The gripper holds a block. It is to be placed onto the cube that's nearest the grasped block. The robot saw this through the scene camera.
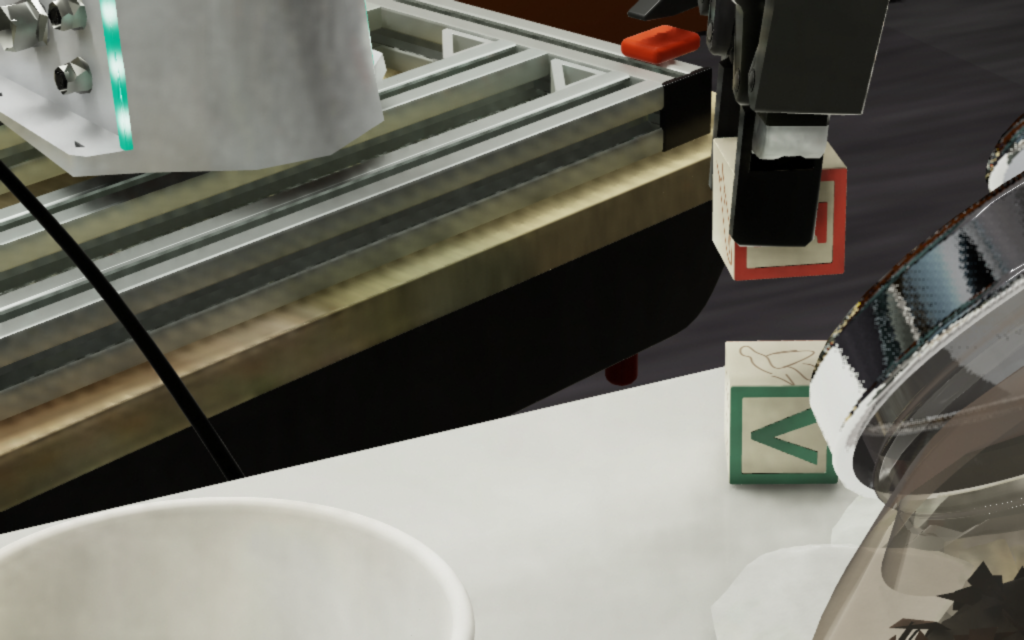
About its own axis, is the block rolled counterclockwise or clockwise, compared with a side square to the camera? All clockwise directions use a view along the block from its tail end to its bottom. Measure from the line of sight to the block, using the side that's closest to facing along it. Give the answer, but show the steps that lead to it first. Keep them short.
Across its bottom, its midline runs from [722, 260] to [831, 253]
Square to the camera, that would run from [721, 256] to [832, 258]
So it's rolled about 13° counterclockwise
Final answer: Counterclockwise

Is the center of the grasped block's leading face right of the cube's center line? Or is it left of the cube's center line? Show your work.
Bottom at [777, 257], cube at [781, 362]
Gap along the axis ≈ 31.4 mm
Pushed straight on, it lands at [775, 364]
Its miss has a component of 6.5 px left
Scale that way ≈ 3.69 px/mm
Offset = 6.5 / 3.69 = 1.8 mm
Final answer: Left

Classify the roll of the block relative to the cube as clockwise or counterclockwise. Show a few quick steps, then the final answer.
Across its bottom, its midline runs from [722, 260] to [831, 253]
Matched to the cube, that would run from [721, 257] to [832, 256]
So it's rolled about 9° counterclockwise
Final answer: Counterclockwise

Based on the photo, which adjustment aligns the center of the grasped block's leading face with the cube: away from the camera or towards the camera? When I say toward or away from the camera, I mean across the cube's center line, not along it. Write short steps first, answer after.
Bottom at [777, 257], cube at [781, 362]
Gap along the axis ≈ 31.4 mm
Pushed straight on, it lands at [775, 364]
Its miss has a component of 2.1 px towards the camera
Scale that way ≈ 1.51 px/mm
Offset = 2.1 / 1.51 = 1.4 mm
Final answer: Away
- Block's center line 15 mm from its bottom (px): [777, 204]
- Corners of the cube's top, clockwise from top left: [724, 340], [832, 339], [841, 385], [729, 386]
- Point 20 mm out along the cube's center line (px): [783, 294]
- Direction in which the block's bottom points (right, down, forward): [0.02, 0.92, 0.38]
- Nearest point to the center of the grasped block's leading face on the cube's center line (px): [783, 255]
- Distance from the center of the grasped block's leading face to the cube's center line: 2.2 mm
